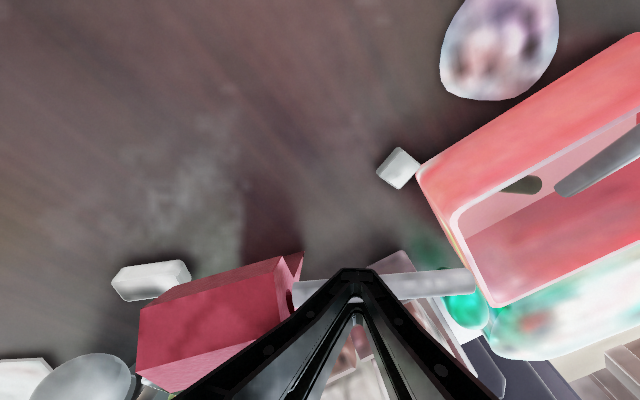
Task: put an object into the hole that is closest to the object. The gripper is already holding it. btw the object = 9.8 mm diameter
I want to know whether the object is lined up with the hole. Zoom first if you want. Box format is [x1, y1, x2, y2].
[240, 260, 340, 360]
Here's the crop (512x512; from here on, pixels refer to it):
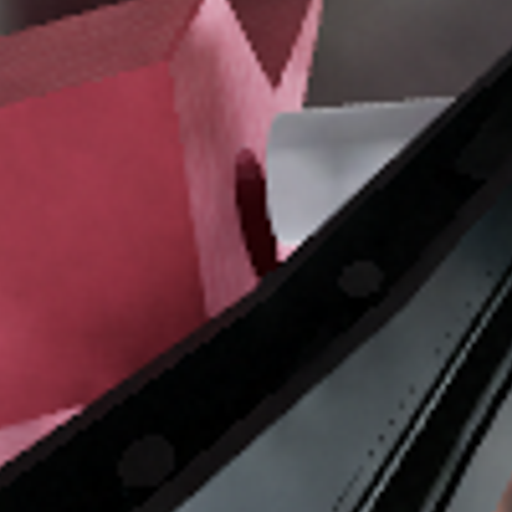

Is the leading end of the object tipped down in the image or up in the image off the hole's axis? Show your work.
Leading end at (274, 177)
10 mm back along its center line: (400, 167)
If it were straight, that would be at (395, 144)
The difference has a component of 23.9 px down in the image
At about 13.43 px/mm, that's 23.9 / 13.43 = 1.8 mm
Its tail end leans asin(1.8 / 10) = 10° that way, so its leading end points up in the image
So: Up

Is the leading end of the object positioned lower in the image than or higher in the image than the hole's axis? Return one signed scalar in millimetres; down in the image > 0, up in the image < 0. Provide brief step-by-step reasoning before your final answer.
Leading end at (274, 177), hole at (257, 216)
Gap along the axis ≈ 2.8 mm
Pushed straight in, it lands at (240, 187)
Its miss has a component of 33.1 px up in the image
Scale that way ≈ 13.27 px/mm
Offset = 33.1 / 13.27 = 2.5 mm
So: -2.5

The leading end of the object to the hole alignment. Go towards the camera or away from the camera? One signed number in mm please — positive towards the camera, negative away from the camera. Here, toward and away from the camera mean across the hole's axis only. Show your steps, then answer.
Leading end at (274, 177), hole at (257, 216)
Gap along the axis ≈ 2.8 mm
Pushed straight in, it lands at (240, 187)
Its miss has a component of 10.6 px towards the camera
Scale that way ≈ 3.23 px/mm
Offset = 10.6 / 3.23 = 3.3 mm
So: -3.3

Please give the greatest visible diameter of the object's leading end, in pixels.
132 px

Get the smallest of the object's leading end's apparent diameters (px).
20 px

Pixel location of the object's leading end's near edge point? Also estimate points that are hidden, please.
(264, 180)

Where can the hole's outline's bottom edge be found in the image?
(272, 292)

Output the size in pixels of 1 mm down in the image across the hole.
13.2
